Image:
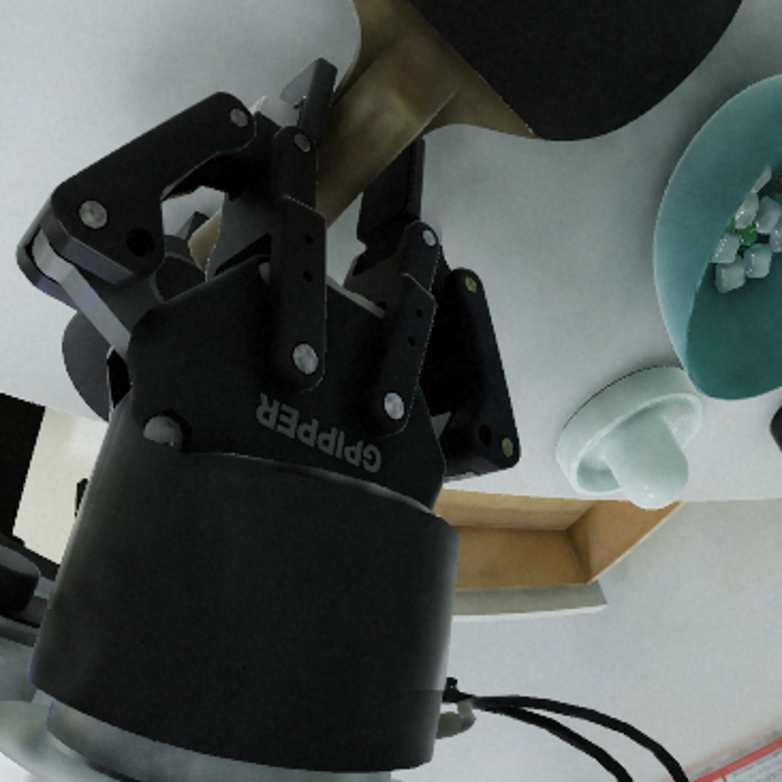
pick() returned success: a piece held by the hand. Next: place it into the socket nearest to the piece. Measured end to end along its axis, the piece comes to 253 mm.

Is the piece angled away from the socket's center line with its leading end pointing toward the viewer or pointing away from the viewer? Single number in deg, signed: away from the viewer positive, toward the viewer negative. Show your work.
If it were straight, the piece would be seen about 62° from end-on
It's seen about 65° from end-on
Its rear end leans 65 - 62 = 3° away from the viewer, so its leading end points toward the viewer
=> -3

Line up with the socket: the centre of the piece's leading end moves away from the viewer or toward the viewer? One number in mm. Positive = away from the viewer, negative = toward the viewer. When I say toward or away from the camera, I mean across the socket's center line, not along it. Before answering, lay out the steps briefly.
Leading end at [226, 272], socket at [202, 299]
Gap along the axis ≈ 9.7 mm
Pushed straight in, it lands at [209, 290]
Its miss has a component of 10.8 px away from the viewer
Scale that way ≈ 1.53 px/mm
Offset = 10.8 / 1.53 = 7.1 mm
=> -7.1

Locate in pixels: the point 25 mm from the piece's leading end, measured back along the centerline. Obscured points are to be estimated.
[275, 219]

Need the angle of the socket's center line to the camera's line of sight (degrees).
59
